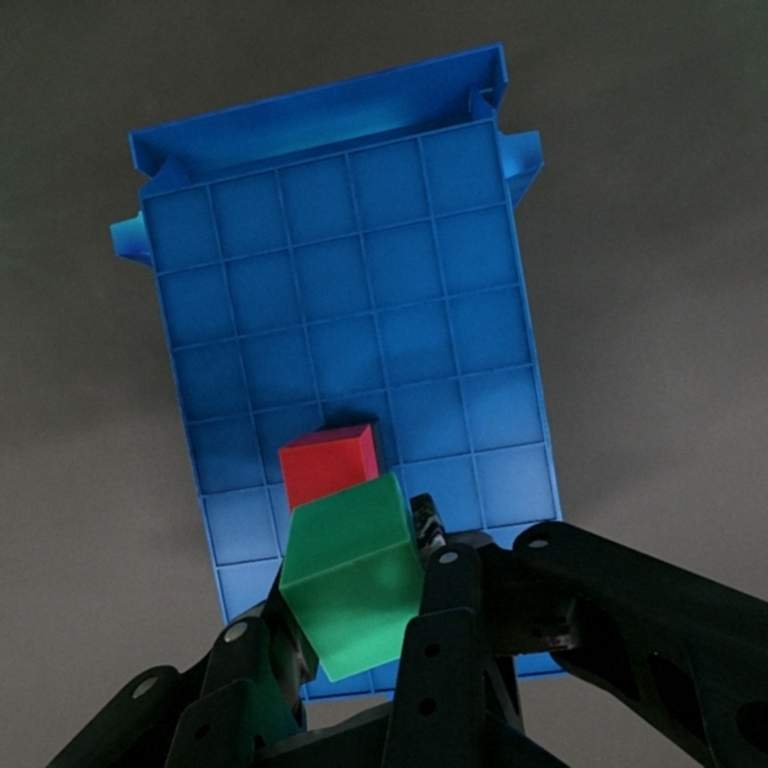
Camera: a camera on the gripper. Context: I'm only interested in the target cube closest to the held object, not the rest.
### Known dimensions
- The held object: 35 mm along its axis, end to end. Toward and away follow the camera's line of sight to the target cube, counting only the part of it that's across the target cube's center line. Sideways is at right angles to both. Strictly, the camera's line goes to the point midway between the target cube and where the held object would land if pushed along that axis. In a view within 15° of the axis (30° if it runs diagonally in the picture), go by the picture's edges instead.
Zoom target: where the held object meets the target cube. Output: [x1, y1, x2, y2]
[220, 370, 500, 650]
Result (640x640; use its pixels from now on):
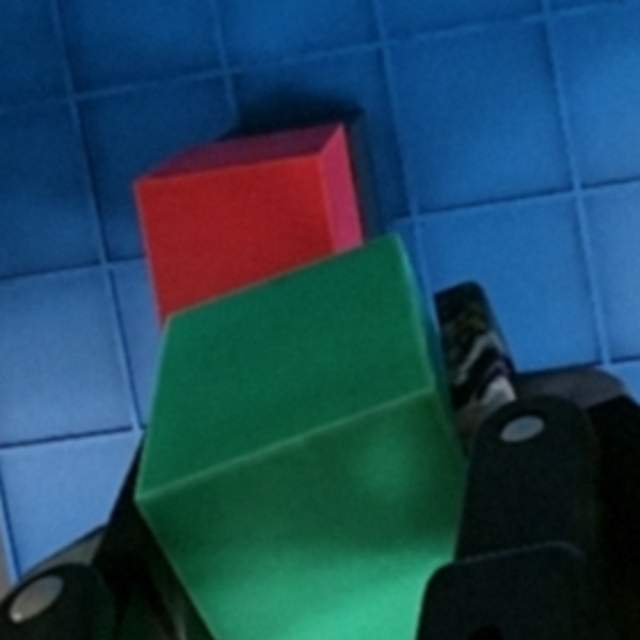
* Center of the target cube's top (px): (242, 261)
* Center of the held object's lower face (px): (324, 368)
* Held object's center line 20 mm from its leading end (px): (332, 466)
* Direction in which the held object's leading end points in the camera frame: [-0.10, -0.30, 0.95]
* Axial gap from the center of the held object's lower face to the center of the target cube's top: 31.7 mm
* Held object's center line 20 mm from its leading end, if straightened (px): (303, 432)
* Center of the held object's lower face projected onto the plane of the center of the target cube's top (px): (347, 296)
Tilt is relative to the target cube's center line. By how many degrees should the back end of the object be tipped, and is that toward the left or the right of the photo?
15°, toward the left.
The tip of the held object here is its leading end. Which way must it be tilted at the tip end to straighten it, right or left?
right
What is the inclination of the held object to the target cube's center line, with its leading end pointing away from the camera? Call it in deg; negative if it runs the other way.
-8
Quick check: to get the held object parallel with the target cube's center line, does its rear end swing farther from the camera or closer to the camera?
Closer
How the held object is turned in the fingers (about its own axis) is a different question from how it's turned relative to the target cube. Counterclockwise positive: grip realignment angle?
+2°
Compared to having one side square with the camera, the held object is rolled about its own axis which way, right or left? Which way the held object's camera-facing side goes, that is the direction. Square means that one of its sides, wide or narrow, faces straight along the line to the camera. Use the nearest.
Left
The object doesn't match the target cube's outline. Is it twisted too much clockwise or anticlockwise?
anticlockwise
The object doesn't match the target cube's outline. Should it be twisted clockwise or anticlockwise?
clockwise
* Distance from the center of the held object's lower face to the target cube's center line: 20.1 mm
